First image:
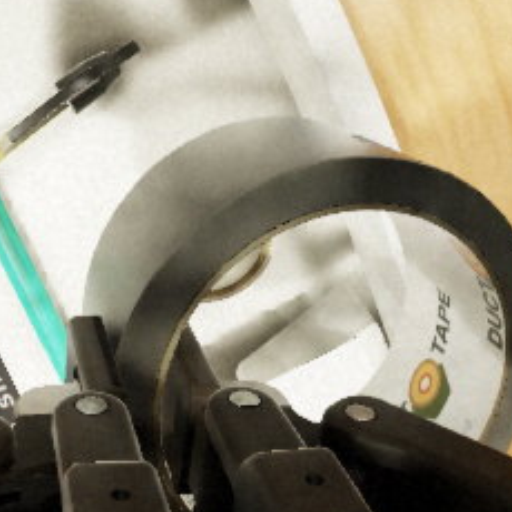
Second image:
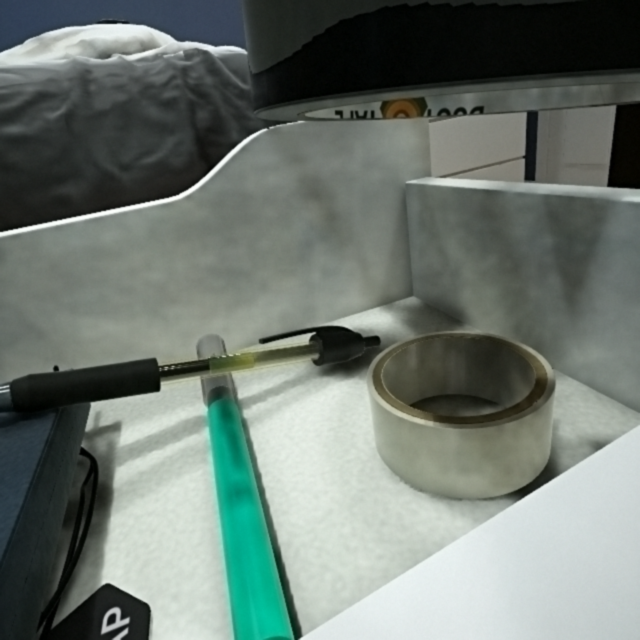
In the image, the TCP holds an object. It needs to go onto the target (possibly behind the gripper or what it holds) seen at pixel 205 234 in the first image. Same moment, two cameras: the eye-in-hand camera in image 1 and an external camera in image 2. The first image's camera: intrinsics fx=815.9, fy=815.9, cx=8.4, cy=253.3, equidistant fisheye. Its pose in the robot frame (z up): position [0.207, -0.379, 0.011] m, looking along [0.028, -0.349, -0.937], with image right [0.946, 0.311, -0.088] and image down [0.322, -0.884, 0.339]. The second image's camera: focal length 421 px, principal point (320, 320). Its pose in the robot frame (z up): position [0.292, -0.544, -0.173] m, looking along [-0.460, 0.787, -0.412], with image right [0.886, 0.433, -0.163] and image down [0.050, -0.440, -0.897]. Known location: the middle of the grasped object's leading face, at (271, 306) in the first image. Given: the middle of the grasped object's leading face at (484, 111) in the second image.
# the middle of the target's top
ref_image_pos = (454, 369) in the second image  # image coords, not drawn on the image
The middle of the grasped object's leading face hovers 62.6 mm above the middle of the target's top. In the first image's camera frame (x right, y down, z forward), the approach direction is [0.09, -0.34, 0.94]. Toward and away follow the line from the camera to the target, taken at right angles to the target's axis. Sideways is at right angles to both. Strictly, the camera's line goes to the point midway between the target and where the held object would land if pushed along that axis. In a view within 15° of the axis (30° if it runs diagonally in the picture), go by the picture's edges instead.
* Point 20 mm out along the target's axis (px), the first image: (214, 255)
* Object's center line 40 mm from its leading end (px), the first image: (329, 377)
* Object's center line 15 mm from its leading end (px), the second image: (492, 26)
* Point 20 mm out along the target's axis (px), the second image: (451, 302)
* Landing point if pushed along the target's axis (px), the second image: (484, 363)
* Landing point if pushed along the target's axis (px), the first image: (231, 229)
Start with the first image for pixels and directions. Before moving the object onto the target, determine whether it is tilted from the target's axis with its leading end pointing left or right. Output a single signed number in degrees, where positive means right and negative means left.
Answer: -6
